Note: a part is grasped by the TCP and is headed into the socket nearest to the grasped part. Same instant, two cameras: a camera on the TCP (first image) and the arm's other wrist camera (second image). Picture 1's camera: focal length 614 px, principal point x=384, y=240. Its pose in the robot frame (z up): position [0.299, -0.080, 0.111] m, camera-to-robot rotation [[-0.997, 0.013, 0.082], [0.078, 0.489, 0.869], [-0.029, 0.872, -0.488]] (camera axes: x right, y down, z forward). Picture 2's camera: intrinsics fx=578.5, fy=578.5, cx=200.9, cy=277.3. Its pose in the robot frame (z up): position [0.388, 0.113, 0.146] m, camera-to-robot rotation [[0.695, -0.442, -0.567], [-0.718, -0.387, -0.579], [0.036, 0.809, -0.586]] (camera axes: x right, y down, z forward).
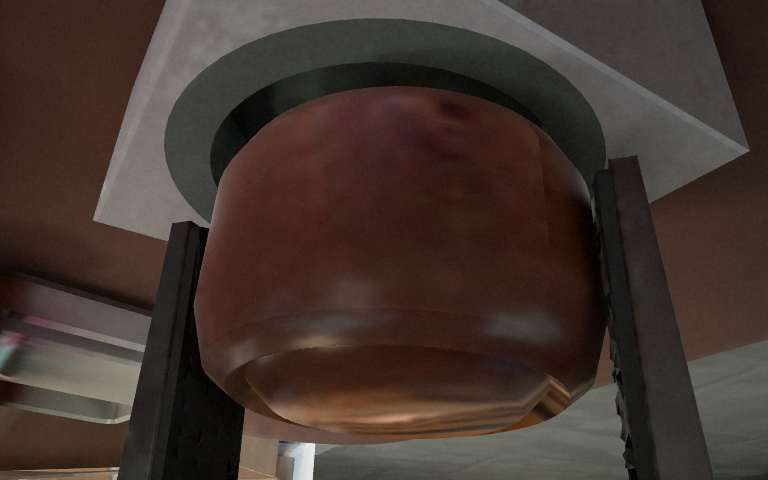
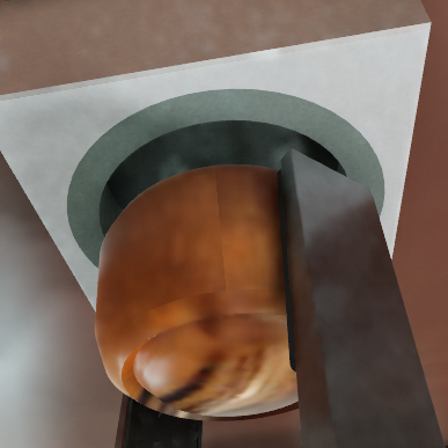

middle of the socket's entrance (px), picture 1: x=383, y=187
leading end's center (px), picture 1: x=402, y=201
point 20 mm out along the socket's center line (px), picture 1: x=380, y=276
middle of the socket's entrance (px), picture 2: x=225, y=221
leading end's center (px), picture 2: x=225, y=249
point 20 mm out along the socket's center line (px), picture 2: x=230, y=280
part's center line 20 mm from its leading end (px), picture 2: x=230, y=309
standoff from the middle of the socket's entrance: 6 mm
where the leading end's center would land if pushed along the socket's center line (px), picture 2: x=223, y=233
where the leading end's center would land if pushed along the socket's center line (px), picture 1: x=402, y=177
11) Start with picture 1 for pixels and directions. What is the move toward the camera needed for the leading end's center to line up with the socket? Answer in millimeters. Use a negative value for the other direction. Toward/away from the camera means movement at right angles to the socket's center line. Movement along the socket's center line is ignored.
-4
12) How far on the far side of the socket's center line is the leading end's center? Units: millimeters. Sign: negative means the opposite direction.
-4
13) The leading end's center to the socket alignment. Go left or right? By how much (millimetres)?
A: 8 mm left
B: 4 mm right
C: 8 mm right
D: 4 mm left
D
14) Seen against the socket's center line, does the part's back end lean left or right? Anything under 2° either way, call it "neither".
neither
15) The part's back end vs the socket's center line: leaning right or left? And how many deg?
1° left
